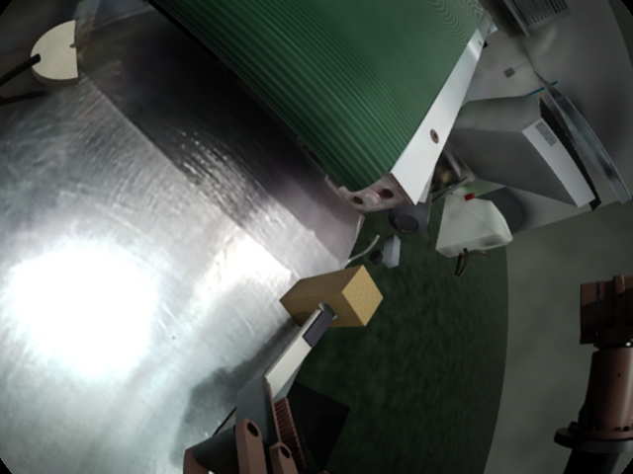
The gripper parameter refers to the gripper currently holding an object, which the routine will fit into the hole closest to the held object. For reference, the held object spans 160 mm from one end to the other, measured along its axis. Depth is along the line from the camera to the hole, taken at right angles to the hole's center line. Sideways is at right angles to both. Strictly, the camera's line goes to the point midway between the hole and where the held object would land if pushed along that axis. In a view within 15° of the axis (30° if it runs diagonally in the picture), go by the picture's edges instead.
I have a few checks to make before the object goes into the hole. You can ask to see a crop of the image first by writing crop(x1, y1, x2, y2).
crop(260, 280, 360, 380)
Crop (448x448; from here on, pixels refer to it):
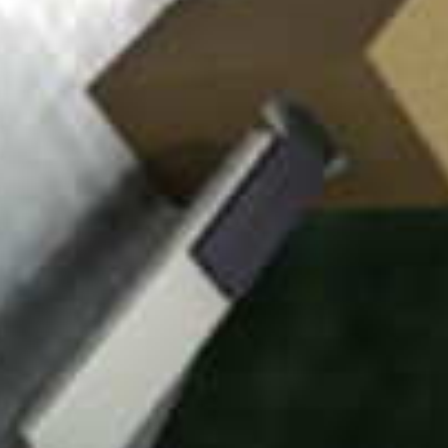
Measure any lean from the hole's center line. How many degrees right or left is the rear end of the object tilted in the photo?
2° right.
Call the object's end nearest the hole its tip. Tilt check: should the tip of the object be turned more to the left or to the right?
right
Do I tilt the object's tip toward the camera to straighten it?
Yes.
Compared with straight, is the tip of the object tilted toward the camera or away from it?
The tip is tilted 3° away from the camera.
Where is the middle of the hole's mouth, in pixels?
[304, 136]
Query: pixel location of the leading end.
[288, 158]
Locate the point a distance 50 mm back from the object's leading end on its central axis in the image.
[121, 378]
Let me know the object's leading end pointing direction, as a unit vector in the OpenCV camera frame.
[0.51, -0.50, 0.70]
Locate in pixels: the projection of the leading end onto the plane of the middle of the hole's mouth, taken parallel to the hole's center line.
[304, 138]
